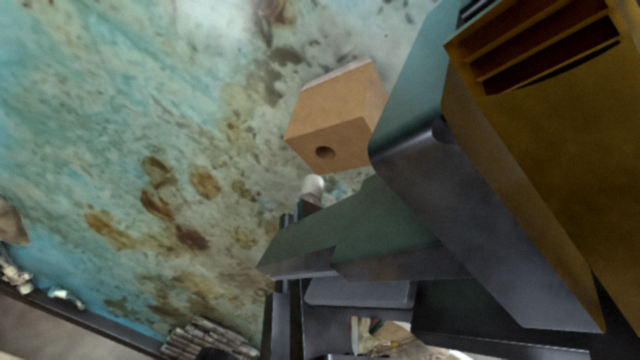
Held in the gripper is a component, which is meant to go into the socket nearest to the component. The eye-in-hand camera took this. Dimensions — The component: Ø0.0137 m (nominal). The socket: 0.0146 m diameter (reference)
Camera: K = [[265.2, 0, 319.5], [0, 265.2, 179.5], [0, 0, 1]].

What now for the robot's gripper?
Swing the component's rear end 18° further from the camera, pivoting on its leading end. Shift the component 3 mm to the right. Then slide it straight in.
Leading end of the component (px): (313, 182)
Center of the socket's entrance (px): (325, 153)
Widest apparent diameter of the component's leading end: 21 px
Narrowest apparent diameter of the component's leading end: 16 px
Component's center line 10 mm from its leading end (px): (311, 192)
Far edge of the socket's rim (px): (323, 159)
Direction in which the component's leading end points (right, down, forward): [0.12, -0.63, 0.76]
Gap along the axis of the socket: 25 mm
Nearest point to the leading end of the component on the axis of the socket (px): (318, 183)
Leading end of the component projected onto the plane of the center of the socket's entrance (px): (321, 152)
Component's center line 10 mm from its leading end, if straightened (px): (310, 195)
